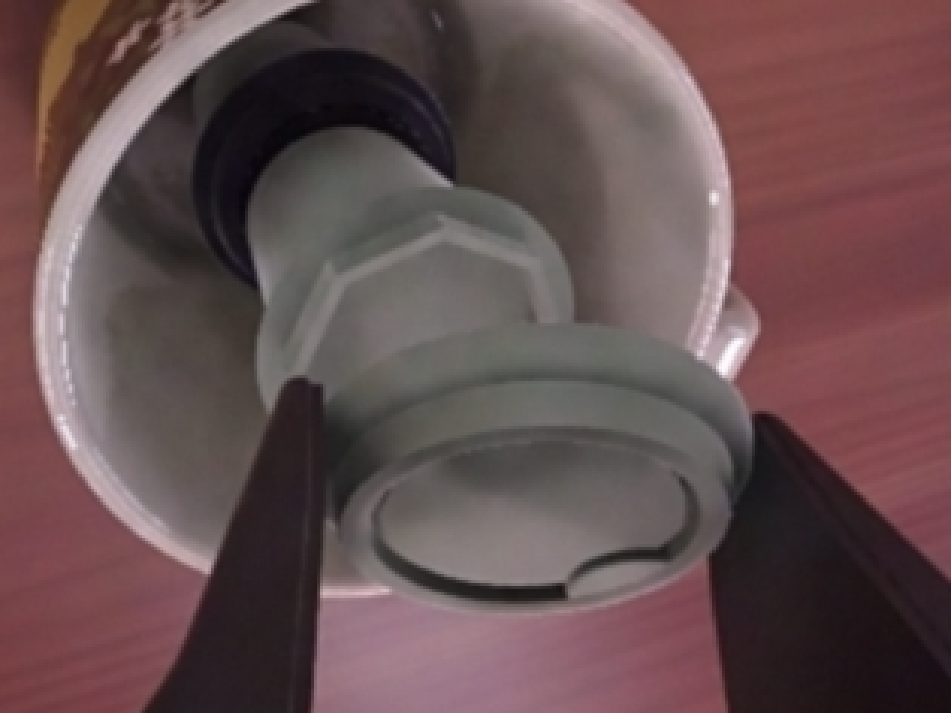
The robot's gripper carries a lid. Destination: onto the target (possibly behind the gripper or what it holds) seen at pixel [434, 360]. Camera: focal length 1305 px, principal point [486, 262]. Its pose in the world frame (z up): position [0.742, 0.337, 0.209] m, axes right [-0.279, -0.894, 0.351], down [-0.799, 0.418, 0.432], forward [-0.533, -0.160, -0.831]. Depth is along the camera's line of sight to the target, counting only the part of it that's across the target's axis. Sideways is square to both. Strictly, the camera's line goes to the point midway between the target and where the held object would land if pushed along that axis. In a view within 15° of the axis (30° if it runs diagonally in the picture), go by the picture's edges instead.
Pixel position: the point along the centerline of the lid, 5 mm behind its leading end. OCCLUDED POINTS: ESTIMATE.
[533, 507]
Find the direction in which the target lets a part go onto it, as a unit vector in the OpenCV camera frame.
[-0.35, -0.43, 0.83]
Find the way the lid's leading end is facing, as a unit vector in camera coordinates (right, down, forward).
[-0.04, -0.77, 0.64]
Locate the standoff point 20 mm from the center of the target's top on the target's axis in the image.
[504, 468]
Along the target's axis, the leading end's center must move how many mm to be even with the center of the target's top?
29.7 mm
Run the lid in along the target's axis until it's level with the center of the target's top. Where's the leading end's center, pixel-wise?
[418, 290]
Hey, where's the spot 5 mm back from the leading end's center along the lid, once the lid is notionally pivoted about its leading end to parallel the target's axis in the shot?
[553, 488]
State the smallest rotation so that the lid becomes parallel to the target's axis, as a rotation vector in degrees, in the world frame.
[23, 17, 0]
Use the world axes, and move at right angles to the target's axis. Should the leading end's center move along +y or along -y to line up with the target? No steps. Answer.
+y
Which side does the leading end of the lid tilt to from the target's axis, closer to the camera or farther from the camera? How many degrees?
closer, 14°
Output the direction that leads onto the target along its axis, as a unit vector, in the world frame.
[0.00, 0.00, -1.00]
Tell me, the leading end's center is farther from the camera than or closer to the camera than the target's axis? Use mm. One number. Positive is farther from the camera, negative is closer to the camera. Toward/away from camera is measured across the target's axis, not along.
-8.5
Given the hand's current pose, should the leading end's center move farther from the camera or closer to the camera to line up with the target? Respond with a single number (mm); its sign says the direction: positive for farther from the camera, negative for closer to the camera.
8.5
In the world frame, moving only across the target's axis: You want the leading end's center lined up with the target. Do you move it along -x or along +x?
-x
